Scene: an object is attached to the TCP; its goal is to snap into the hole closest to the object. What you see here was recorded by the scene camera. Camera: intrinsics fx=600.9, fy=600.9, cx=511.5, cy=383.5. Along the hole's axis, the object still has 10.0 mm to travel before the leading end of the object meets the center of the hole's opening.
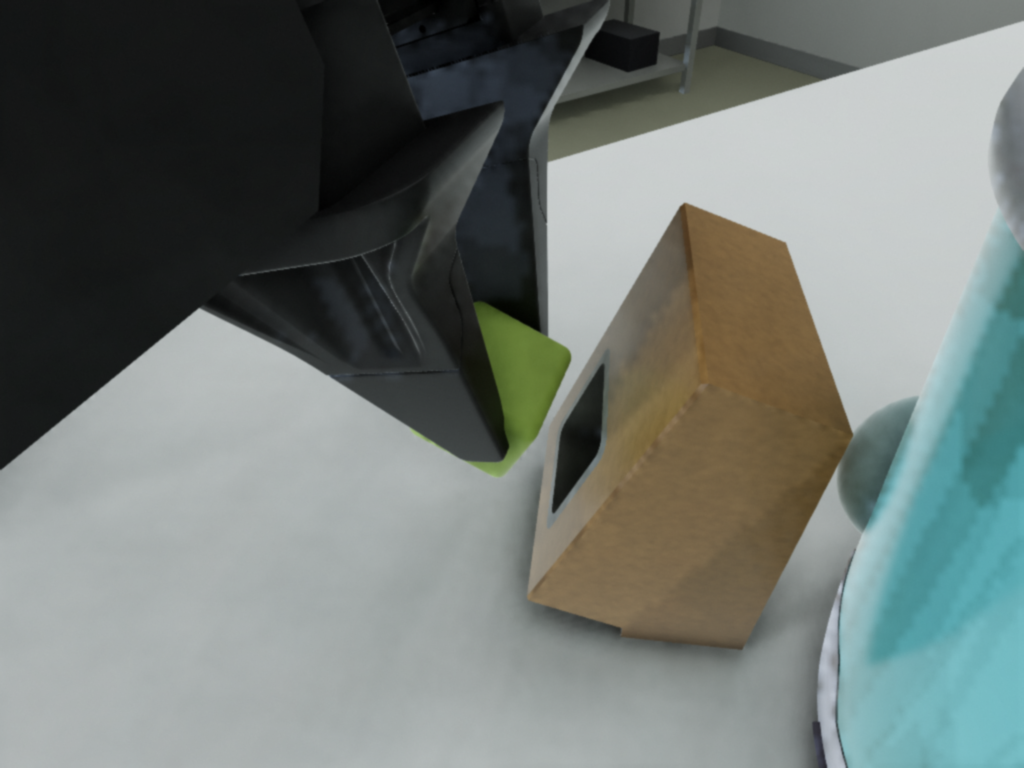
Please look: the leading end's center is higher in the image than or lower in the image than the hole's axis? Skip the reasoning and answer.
Higher
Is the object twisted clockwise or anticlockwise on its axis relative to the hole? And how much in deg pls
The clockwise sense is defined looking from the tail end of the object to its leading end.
Clockwise, 13°
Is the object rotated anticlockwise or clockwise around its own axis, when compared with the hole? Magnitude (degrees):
Clockwise, 13°
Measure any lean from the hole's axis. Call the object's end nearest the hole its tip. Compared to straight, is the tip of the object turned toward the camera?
Yes
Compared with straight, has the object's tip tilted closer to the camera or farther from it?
Closer to the camera.
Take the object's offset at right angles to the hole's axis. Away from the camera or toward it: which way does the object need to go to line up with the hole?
toward
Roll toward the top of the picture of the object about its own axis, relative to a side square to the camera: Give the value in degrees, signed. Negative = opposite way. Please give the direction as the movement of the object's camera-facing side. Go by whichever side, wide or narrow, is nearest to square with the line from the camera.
32
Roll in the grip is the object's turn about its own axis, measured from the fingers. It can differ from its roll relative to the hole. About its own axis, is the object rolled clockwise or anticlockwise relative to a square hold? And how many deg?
Clockwise, 11°
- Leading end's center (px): (538, 418)
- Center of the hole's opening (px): (577, 438)
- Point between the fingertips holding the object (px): (507, 403)
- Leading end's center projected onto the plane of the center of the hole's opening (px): (578, 431)
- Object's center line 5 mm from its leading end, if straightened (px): (518, 411)
